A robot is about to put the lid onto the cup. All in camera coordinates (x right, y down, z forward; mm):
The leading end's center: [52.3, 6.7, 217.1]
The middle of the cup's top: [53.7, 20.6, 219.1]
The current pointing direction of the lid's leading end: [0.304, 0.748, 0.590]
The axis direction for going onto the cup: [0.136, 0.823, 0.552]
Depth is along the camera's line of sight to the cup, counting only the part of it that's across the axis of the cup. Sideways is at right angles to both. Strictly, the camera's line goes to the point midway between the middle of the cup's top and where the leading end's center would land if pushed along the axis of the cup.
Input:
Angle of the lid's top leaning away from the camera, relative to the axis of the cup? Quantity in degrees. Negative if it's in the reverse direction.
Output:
-6.2

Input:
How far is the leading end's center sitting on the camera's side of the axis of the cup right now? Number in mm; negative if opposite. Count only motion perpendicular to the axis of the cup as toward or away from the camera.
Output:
-6.0

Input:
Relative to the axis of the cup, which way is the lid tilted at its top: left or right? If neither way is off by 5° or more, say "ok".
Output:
left

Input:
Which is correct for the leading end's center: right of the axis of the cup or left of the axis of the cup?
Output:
left
